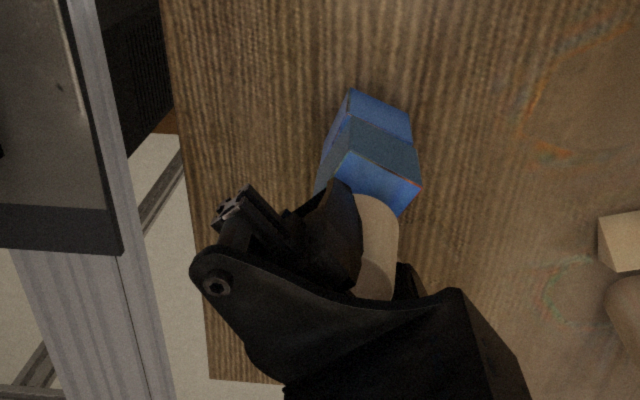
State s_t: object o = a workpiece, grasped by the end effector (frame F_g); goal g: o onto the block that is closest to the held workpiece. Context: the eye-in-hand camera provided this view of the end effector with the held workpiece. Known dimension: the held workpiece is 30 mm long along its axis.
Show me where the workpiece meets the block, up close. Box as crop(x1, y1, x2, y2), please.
crop(260, 110, 520, 370)
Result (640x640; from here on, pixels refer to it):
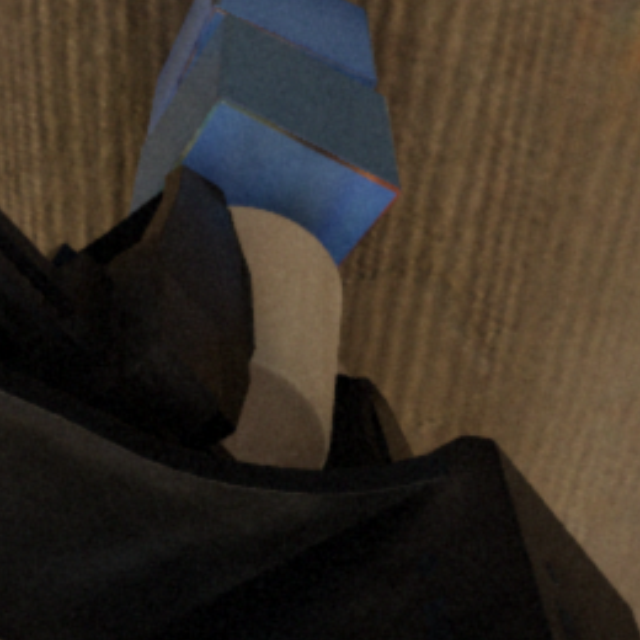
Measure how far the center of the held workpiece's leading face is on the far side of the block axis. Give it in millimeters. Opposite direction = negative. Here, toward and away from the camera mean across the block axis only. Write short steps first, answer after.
Leading end at x=239, y=287, block at x=258, y=220
Gap along the axis ≈ 4.8 mm
Pushed straight on, it lands at x=240, y=268
Its miss has a component of 49.0 px to the far side
Scale that way ≈ 5.77 px/mm
Offset = 49.0 / 5.77 = 8.5 mm
Answer: +8.5
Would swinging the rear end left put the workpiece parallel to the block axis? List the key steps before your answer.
Leading end at x=239, y=287
10 mm back along its center line: x=231, y=333
If it were straight, that would be at x=237, y=329
The difference has a component of 6.2 px left
At about 7.3 px/mm, that's 6.2 / 7.3 = 0.8 mm
Its rear end leans asin(0.8 / 10) = 5° that way, so its leading end points right
Answer: no
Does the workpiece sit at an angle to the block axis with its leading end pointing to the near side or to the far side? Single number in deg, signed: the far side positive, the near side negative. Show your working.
If it were straight, the workpiece would be seen about 35° from end-on
It's seen about 39° from end-on
Its rear end leans 39 - 35 = 4° to the far side, so its leading end points to the near side
Answer: -4
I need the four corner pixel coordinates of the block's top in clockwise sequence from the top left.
x=219, y=92, x=405, y=191, x=293, y=334, x=118, y=247
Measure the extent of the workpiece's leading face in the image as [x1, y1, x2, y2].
[139, 204, 342, 364]
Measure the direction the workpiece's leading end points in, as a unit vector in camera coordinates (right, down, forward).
[0.17, -0.58, 0.79]
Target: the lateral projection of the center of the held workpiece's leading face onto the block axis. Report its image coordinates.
x=258, y=238
